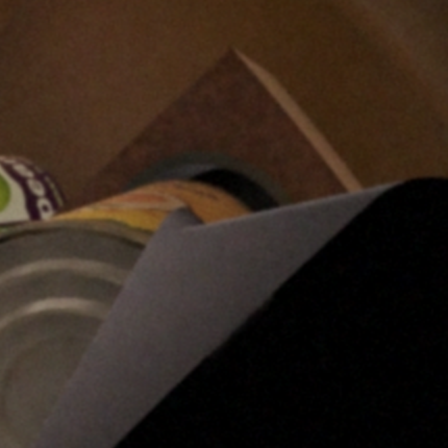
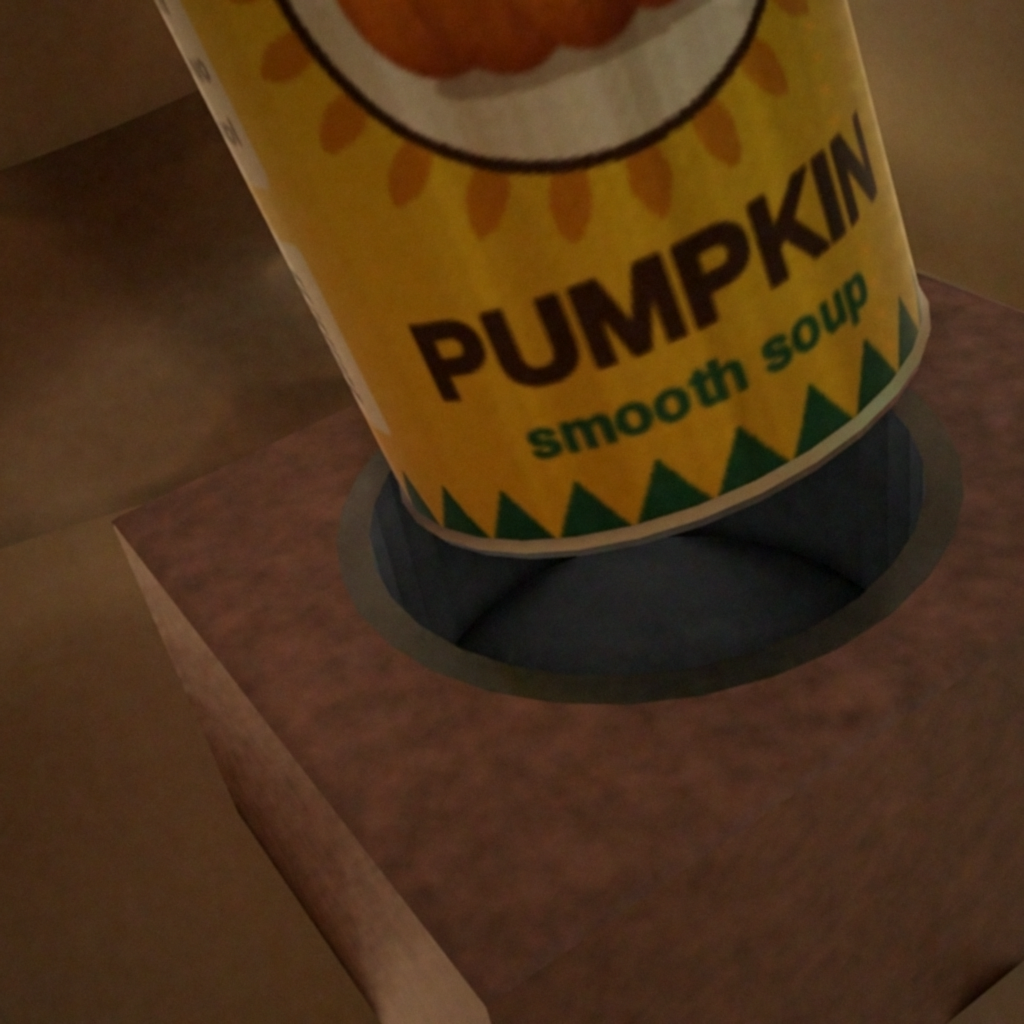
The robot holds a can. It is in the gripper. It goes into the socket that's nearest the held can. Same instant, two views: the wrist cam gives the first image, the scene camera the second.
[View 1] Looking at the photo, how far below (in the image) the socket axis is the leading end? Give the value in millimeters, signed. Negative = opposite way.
+2.0

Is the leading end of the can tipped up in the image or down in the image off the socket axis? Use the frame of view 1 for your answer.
Up

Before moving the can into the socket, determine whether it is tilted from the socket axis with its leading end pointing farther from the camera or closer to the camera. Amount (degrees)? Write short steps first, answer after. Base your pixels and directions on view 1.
Leading end at [179, 284]
10 mm back along its center line: [172, 292]
If it were straight, that would be at [164, 289]
The difference has a component of 6.3 px closer to the camera
At about 3.7 px/mm, that's 6.3 / 3.7 = 1.7 mm
Its back end leans asin(1.7 / 10) = 10° that way, so its leading end points farther from the camera
So: 10° farther

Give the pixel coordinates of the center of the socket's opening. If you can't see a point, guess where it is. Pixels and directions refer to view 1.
[199, 268]

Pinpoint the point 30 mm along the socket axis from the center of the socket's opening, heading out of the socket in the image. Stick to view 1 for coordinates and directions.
[156, 283]

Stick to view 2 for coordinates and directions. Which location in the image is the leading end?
[652, 390]

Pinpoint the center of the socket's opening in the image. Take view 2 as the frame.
[638, 483]

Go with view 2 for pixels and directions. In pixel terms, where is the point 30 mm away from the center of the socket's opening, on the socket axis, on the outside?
[599, 211]

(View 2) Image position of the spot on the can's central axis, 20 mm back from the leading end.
[584, 208]

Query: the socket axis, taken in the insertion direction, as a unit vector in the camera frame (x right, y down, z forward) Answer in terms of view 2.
[0.17, 0.80, 0.58]

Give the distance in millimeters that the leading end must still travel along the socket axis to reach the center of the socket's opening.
9.0 mm

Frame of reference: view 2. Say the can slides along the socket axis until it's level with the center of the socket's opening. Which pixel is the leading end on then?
[662, 463]

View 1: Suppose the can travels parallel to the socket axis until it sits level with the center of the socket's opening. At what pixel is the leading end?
[191, 279]
